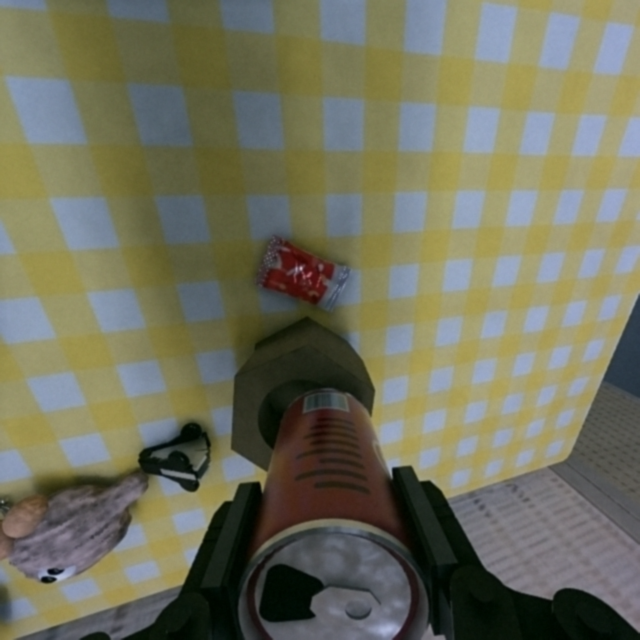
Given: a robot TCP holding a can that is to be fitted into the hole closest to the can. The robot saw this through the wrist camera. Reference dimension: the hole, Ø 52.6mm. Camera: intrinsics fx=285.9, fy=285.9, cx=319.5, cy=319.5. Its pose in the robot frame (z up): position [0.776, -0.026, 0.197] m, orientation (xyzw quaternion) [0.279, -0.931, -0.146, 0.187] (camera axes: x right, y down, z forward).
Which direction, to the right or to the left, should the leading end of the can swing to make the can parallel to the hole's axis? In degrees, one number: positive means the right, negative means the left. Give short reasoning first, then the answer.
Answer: Leading end at [326, 430]
50 mm back along its center line: [329, 502]
If it were straight, that would be at [327, 504]
The difference has a component of 1.3 px to the right
At about 2.65 px/mm, that's 1.3 / 2.65 = 0.5 mm
Its rear end leans asin(0.5 / 50) = 1° that way, so its leading end points to the left
Final answer: 1
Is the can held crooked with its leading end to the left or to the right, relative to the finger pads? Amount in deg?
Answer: 0°
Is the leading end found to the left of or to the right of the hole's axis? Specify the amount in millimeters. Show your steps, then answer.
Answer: Leading end at [326, 430], hole at [301, 420]
Gap along the axis ≈ 14.3 mm
Pushed straight in, it lands at [326, 416]
Its miss has a component of 24.6 px to the right
Scale that way ≈ 1.67 px/mm
Offset = 24.6 / 1.67 = 14.7 mm
Final answer: right, 14.7 mm
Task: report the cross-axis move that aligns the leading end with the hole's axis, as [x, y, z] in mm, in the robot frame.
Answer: [10.0, 10.9, -3.6]
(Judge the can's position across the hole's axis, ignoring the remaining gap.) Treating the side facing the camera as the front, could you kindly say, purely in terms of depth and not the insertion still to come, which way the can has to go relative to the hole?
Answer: Toward the back
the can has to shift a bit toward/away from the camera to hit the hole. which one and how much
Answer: away, 3.8 mm
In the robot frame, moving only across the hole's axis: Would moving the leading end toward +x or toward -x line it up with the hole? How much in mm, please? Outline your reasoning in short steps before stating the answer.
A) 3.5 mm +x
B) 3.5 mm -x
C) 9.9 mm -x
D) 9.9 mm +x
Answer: Move to the right ≈ -14.7 mm, along [-0.80, -0.52, 0.29]
Move further from the camera ≈ 3.8 mm, along [-0.49, 0.85, 0.19]
x: -14.7 × -0.8 + 3.8 × -0.49 = 9.9 mm
Final answer: D
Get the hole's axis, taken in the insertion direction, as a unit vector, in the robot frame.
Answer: [-0.35, 0.01, -0.94]
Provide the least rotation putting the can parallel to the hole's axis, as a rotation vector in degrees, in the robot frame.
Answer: [-1, 0, 0]
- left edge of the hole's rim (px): [257, 418]
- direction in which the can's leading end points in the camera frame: [0.00, -0.17, 0.99]
